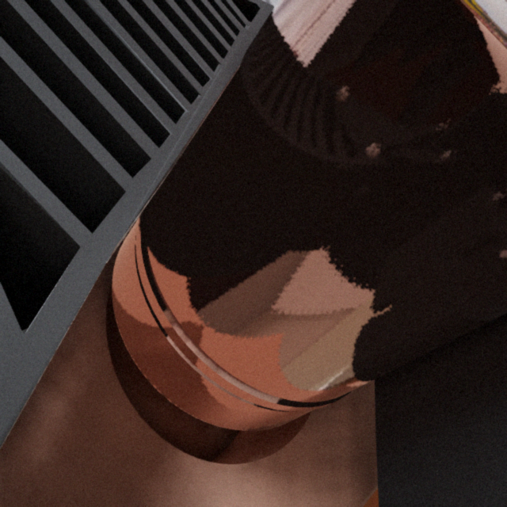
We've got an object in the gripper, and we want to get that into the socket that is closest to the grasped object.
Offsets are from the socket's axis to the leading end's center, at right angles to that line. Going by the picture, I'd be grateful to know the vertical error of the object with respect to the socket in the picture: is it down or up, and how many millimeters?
Up, 3.0 mm

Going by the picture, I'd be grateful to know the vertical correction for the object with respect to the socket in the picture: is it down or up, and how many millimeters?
Down, 3.0 mm

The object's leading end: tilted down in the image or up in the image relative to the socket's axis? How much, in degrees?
down, 7 deg

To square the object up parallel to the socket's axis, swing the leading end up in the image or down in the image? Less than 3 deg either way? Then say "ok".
up

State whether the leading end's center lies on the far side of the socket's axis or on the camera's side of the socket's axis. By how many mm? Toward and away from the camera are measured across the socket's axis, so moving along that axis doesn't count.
camera's side, 0.2 mm

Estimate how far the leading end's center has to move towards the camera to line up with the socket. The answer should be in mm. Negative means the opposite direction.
-0.2

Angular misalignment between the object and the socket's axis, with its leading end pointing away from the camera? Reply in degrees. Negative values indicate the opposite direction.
-4

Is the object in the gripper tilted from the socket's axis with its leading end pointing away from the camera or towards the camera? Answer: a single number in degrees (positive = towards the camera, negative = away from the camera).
4

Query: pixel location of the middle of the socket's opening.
(229, 328)

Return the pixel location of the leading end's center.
(228, 308)

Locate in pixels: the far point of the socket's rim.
(299, 284)

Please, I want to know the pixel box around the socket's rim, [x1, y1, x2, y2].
[106, 218, 321, 463]

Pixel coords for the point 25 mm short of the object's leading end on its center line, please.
(317, 227)

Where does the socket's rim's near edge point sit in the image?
(124, 392)

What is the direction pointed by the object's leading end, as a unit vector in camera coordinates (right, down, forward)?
[-0.54, 0.54, 0.64]

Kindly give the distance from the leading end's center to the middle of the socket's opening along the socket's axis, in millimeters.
2.9 mm

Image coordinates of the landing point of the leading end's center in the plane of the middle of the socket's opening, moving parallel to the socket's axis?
(219, 314)

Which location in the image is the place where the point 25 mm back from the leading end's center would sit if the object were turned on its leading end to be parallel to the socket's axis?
(324, 248)
